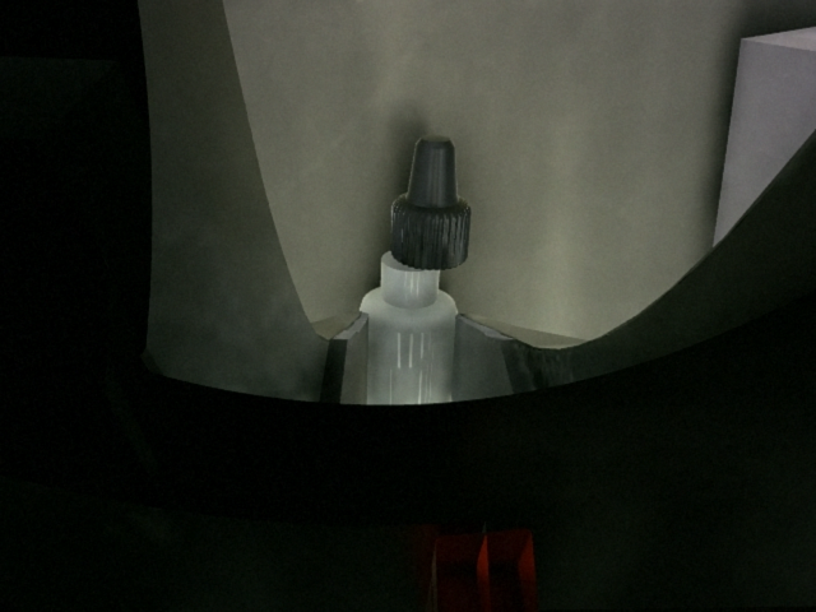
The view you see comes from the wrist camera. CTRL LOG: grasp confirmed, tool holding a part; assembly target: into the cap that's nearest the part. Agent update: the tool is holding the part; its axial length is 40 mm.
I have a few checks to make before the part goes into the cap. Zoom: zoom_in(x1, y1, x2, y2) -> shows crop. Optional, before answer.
zoom_in(290, 210, 540, 460)
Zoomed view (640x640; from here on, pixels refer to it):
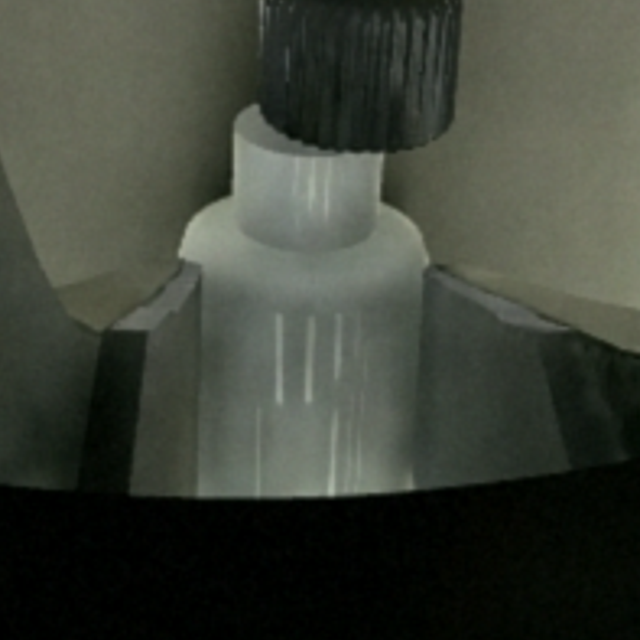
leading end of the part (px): [309, 125]
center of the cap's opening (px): [355, 115]
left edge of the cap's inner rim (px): [275, 110]
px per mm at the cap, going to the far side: 5.3
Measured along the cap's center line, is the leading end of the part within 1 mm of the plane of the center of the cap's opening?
yes
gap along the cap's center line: 0 mm
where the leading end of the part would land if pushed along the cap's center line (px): [309, 122]
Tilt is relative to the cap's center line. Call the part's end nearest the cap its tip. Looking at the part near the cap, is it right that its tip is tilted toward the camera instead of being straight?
No
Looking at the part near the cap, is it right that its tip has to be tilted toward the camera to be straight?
Yes
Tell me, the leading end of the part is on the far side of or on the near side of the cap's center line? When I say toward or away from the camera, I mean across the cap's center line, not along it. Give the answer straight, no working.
near side
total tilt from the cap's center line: 2°
